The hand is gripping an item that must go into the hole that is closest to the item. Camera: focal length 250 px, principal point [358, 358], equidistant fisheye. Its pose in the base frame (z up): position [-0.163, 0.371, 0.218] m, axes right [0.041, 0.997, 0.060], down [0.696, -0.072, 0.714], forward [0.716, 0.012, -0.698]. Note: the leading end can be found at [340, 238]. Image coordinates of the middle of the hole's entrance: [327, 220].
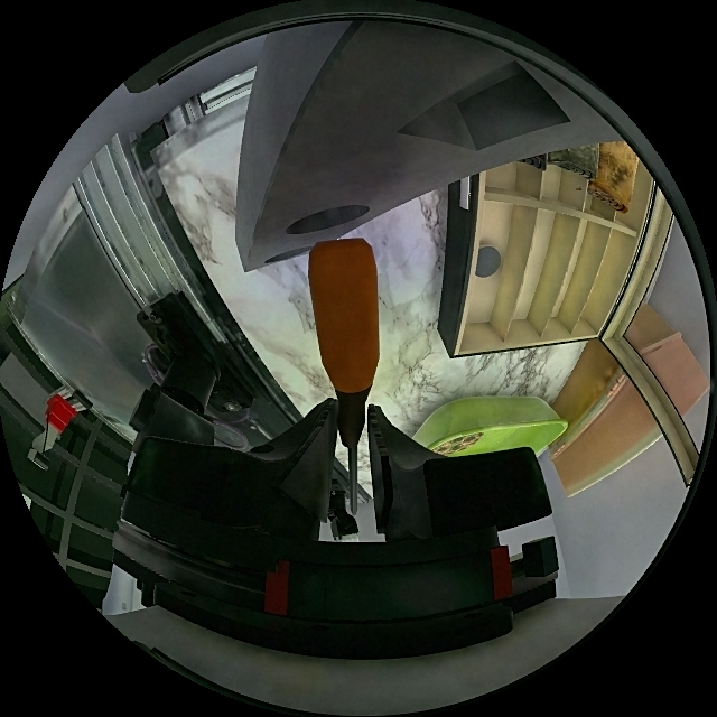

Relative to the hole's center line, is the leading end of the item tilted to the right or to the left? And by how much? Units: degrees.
right, 12 deg
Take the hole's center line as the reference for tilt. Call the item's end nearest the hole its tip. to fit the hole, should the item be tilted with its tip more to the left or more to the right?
left
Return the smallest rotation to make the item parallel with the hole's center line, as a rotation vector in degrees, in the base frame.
[-4, -7, 12]
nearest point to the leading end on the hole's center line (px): [332, 237]
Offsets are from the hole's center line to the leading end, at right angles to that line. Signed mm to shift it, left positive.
2.8 mm
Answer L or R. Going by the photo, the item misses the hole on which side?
R
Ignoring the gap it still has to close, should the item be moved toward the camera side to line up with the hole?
Yes
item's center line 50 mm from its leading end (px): [346, 352]
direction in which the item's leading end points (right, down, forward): [-0.04, -0.89, -0.46]
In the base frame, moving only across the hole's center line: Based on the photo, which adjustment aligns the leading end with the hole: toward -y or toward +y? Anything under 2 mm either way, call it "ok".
-y
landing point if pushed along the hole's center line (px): [335, 222]
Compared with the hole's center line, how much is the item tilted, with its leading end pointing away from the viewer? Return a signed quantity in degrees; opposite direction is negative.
-8
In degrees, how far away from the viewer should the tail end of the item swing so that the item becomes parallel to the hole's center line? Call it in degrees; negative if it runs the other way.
-8
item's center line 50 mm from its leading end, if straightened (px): [372, 354]
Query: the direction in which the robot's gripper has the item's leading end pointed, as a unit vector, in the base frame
[-0.95, 0.02, -0.31]
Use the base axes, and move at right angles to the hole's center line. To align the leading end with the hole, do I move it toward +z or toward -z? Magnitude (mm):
+z, 7.7 mm
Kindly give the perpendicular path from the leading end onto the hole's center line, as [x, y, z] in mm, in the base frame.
[-3.1, -2.6, 7.7]
